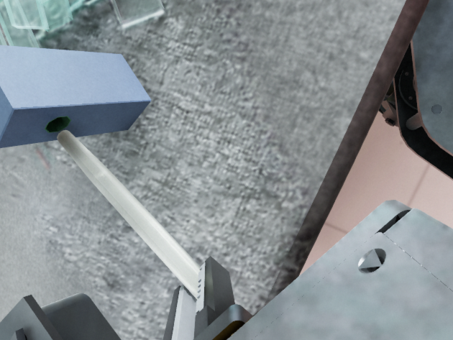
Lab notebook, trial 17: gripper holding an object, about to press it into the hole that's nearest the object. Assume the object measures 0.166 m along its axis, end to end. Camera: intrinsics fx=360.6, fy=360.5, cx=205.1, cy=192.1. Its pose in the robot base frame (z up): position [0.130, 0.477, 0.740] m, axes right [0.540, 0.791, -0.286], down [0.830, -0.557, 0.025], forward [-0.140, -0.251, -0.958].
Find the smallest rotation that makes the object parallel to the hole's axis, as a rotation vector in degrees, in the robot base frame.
[0, -3, -10]

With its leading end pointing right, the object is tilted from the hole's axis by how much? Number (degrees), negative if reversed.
-11

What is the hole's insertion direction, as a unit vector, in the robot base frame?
[-1.00, 0.00, 0.00]

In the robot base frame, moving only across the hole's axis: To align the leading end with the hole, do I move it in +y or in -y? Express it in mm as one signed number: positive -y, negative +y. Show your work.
Move right ≈ 0.7 mm, along [0.00, 0.87, -0.49]
Move away from the camera ≈ -8.4 mm, along [0.00, -0.49, -0.87]
y: 0.7 × 0.87 + -8.4 × -0.49 = 4.7 mm
Answer: -4.7

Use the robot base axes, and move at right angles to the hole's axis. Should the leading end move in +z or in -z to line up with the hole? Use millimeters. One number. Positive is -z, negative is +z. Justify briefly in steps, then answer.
Move right ≈ 0.7 mm, along [0.00, 0.87, -0.49]
Move away from the camera ≈ -8.4 mm, along [0.00, -0.49, -0.87]
z: 0.7 × -0.49 + -8.4 × -0.87 = 7.0 mm
Answer: -7.0

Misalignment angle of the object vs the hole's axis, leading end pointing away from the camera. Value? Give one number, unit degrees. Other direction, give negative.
3

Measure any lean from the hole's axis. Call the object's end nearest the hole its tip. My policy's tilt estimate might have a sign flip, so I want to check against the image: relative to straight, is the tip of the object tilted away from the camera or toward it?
The tip is tilted away from the camera.

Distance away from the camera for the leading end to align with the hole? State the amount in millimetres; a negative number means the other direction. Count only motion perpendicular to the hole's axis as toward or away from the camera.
-8.4
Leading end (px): (62, 134)
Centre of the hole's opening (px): (58, 124)
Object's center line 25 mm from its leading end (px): (95, 170)
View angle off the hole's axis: 62°
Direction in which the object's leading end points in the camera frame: [-0.69, -0.71, 0.14]
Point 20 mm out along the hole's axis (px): (79, 159)
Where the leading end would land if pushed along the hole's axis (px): (61, 132)
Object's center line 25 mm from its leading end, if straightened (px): (87, 176)
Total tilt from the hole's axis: 11°
